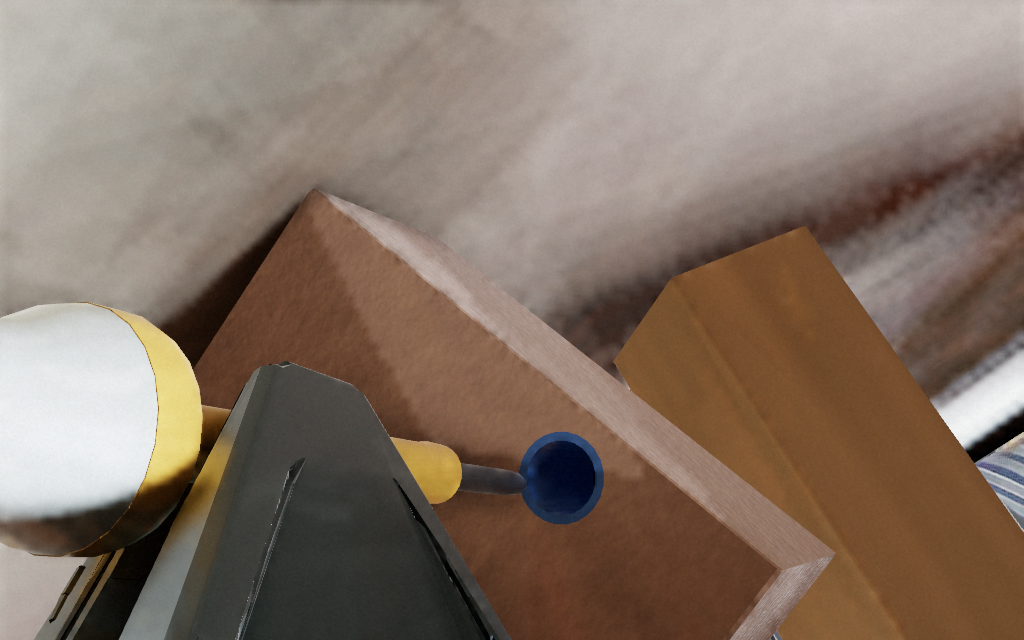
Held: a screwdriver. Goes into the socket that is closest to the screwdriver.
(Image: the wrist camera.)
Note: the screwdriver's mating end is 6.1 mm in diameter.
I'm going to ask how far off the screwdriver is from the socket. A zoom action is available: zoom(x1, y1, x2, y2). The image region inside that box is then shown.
zoom(370, 350, 630, 610)
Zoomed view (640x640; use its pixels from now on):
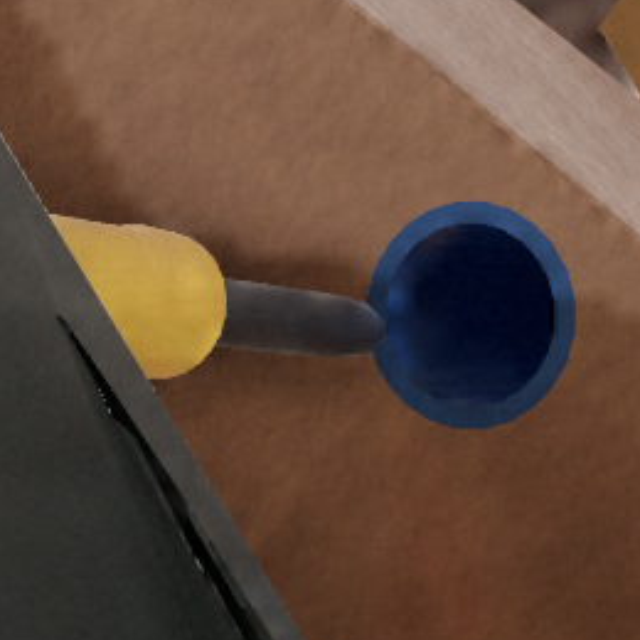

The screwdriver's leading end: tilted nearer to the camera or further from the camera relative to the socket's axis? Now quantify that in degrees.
2 degrees nearer

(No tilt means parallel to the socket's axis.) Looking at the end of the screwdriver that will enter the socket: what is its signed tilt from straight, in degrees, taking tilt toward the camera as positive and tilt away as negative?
2°

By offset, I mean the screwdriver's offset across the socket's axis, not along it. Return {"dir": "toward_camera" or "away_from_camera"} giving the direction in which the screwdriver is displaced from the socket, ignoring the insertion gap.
{"dir": "away_from_camera"}

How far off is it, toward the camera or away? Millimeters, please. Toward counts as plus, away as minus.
-2.5 mm

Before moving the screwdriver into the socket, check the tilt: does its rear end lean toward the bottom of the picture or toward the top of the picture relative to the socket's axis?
Up

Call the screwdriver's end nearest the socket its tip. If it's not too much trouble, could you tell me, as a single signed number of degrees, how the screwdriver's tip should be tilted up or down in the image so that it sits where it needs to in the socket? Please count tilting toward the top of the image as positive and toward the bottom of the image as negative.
+3°

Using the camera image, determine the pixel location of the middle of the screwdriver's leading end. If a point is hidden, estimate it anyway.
(382, 332)

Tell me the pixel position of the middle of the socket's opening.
(469, 314)

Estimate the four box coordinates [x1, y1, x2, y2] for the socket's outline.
[386, 223, 554, 407]

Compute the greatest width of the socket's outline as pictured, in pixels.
185

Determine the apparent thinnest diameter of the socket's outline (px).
169

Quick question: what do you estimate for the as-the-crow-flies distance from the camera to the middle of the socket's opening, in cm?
13.9 cm

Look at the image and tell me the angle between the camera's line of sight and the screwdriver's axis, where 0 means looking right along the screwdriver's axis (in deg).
26

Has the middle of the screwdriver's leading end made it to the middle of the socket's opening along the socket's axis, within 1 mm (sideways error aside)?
No

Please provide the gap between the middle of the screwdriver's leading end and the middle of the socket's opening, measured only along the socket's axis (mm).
4.7

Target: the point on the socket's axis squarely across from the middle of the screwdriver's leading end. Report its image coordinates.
(431, 313)

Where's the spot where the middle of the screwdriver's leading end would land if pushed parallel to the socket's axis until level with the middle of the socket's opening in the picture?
(421, 332)
